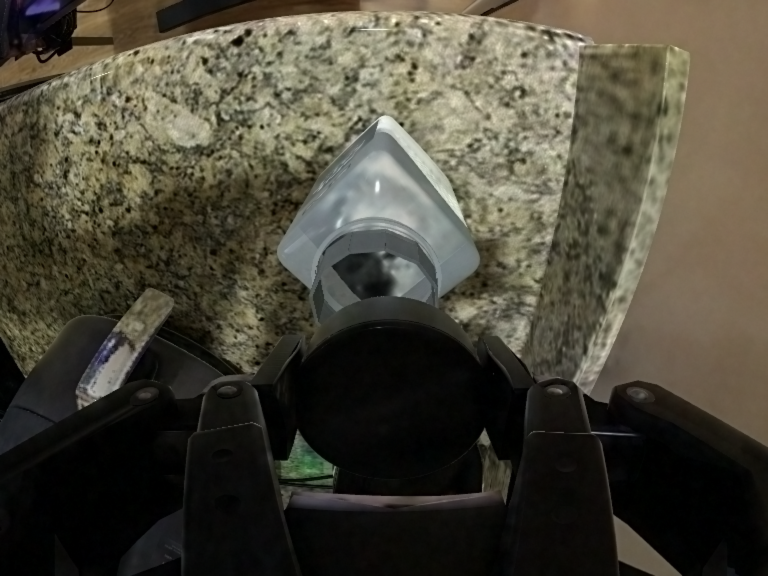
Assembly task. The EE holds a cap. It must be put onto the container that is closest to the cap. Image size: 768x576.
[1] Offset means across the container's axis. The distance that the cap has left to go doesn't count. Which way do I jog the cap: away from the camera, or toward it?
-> toward

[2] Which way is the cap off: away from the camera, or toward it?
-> away

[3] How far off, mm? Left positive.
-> -7 mm

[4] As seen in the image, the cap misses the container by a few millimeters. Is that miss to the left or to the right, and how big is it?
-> To the right, 7 mm

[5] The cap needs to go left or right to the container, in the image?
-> Left

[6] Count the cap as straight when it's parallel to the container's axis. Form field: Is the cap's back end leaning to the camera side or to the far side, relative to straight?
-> The back end leans 12.3° to the camera side.
